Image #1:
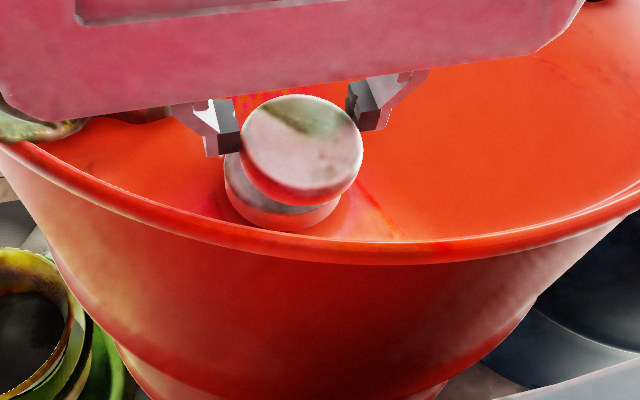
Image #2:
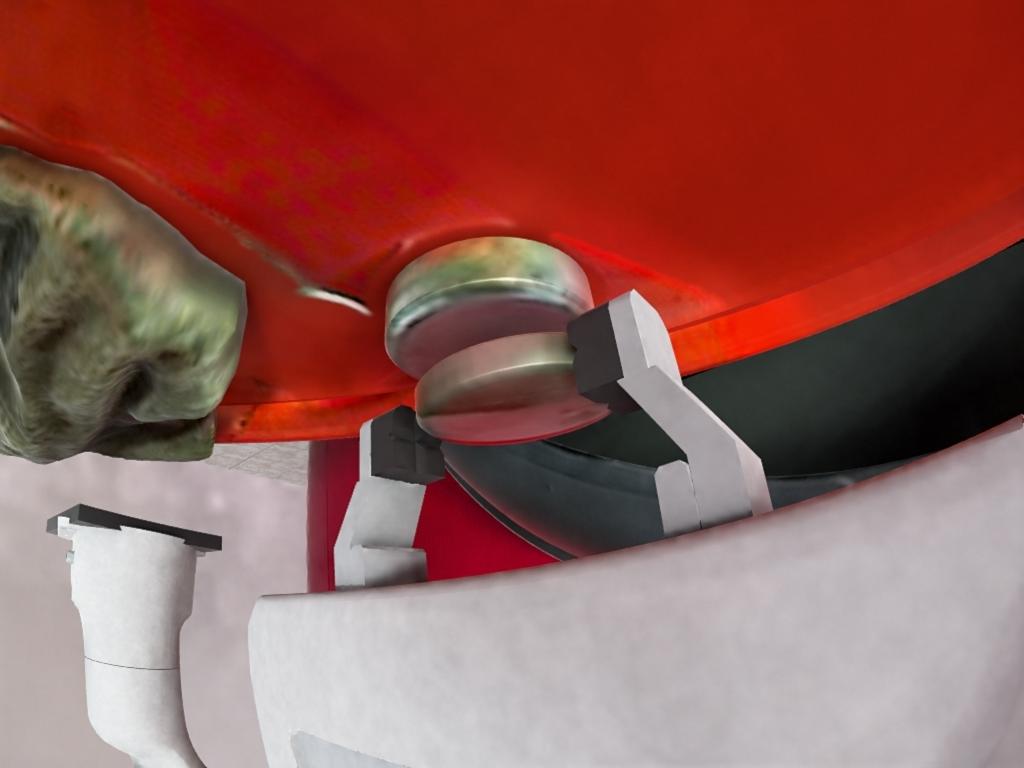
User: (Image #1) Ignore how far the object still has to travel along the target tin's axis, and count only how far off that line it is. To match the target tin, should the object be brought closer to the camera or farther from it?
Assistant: Farther
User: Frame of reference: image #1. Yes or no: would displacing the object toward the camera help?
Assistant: No
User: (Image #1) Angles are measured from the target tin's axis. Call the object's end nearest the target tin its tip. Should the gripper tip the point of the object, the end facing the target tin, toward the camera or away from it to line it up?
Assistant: Toward the camera
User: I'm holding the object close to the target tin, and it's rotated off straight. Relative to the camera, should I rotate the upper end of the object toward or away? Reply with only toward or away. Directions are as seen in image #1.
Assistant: away
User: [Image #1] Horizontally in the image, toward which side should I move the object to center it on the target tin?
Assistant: The left.
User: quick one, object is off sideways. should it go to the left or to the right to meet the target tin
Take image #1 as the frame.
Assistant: to the left
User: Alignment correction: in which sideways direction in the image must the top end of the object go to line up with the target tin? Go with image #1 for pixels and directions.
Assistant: Left
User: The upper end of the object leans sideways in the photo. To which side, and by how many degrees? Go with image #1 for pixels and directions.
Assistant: Right, 2°
